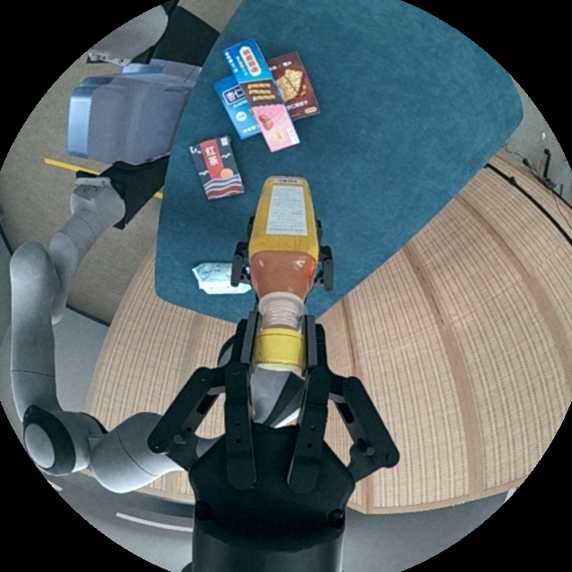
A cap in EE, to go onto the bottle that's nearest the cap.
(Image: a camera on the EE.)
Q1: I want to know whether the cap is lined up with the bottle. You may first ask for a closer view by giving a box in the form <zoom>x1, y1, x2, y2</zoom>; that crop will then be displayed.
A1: <zoom>240, 290, 340, 390</zoom>
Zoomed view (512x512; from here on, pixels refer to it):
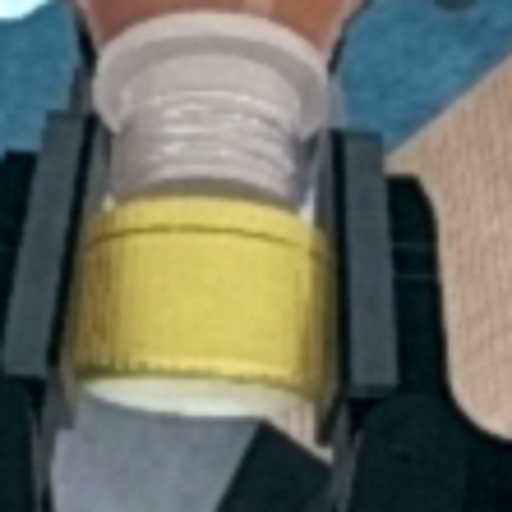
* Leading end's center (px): [207, 236]
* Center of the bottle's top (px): [206, 221]
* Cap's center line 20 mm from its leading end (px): [197, 387]
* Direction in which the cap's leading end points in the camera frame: [0.05, -0.85, 0.53]
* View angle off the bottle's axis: 63 degrees
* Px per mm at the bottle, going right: 7.6
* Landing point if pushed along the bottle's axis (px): [208, 213]
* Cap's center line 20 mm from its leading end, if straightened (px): [202, 382]
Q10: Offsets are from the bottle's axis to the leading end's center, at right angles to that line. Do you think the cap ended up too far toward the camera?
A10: Yes
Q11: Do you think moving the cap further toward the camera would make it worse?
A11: Yes
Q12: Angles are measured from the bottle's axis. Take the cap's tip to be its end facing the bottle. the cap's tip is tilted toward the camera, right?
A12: yes
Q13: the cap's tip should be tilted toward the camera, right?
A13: no
